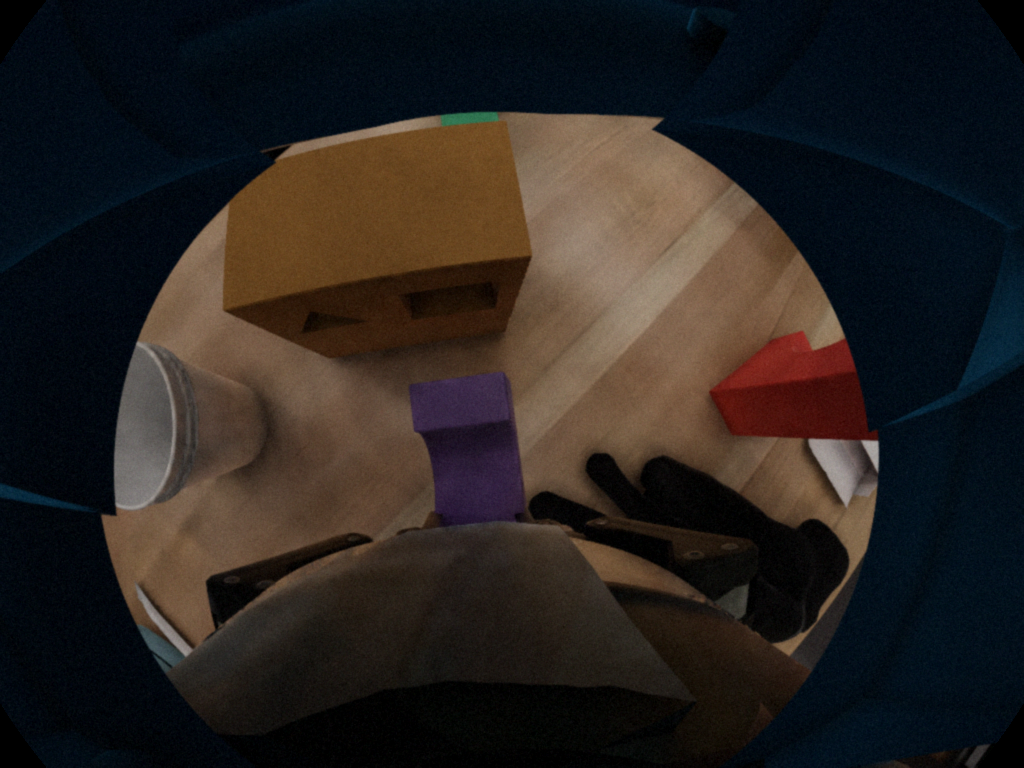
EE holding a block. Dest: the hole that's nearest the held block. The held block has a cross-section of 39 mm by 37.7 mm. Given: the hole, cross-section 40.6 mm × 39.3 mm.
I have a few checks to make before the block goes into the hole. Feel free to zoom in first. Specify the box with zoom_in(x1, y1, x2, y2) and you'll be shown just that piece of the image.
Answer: zoom_in(270, 220, 700, 650)
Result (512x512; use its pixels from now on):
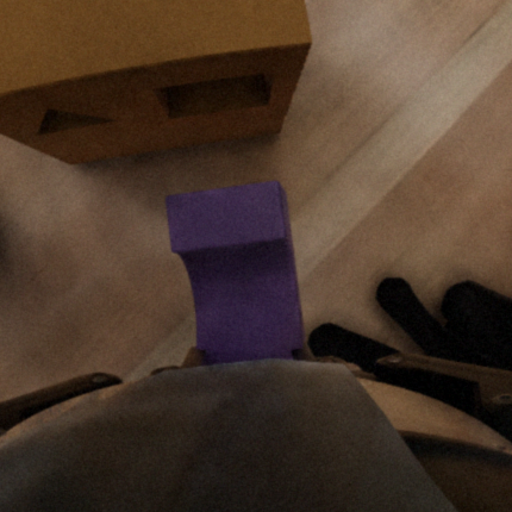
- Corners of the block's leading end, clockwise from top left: (163, 195), (279, 179), (285, 189), (192, 202)
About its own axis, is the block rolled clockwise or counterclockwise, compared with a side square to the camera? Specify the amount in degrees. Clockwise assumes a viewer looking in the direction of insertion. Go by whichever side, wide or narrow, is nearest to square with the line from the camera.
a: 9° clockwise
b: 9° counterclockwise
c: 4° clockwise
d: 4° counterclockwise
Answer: b
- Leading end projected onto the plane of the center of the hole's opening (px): (218, 102)
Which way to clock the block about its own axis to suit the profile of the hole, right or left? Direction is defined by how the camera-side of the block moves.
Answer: Right
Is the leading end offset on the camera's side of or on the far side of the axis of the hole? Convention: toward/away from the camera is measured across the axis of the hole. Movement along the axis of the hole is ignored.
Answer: Far side
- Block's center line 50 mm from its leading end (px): (249, 331)
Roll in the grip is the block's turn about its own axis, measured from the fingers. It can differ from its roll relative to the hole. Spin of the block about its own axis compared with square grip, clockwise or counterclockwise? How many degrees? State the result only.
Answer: Counterclockwise, 8°
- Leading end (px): (230, 192)
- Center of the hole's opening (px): (216, 97)
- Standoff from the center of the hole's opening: 3.34 cm
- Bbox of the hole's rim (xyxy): [151, 71, 275, 119]
